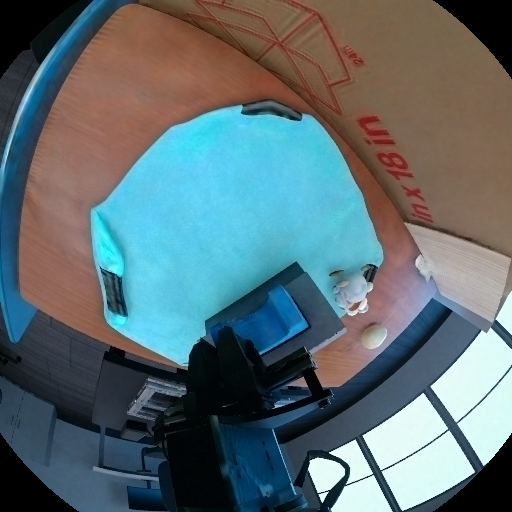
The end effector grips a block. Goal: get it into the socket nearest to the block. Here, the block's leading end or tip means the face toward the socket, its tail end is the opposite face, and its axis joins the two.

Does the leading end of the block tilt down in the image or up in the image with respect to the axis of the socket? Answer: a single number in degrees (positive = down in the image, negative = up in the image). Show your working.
Leading end at (266, 330)
20 mm back along its center line: (257, 327)
If it were straight, that would be at (254, 324)
The difference has a component of 1.5 px down in the image
At about 1.46 px/mm, that's 1.5 / 1.46 = 1.0 mm
Its tail end leans asin(1.0 / 20) = 3° that way, so its leading end points up in the image
Answer: -3

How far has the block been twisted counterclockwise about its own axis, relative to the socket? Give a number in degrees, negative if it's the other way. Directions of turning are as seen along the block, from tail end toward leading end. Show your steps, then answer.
Across its leading end, its midline runs from (234, 348) to (299, 310)
Matched to the socket, that would run from (234, 348) to (299, 310)
So it's rolled about 0°
Answer: 0

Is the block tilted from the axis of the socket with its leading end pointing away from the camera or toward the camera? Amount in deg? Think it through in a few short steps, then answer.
Leading end at (266, 330)
20 mm back along its center line: (257, 327)
If it were straight, that would be at (254, 324)
The difference has a component of 3.3 px toward the camera
At about 1.29 px/mm, that's 3.3 / 1.29 = 2.6 mm
Its tail end leans asin(2.6 / 20) = 7° that way, so its leading end points away from the camera
Answer: 7 degrees away
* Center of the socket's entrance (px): (268, 331)
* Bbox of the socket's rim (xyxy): [230, 295, 311, 366]
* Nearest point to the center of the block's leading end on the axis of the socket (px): (266, 330)
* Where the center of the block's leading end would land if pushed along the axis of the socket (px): (268, 331)
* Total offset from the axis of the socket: 0.1 mm
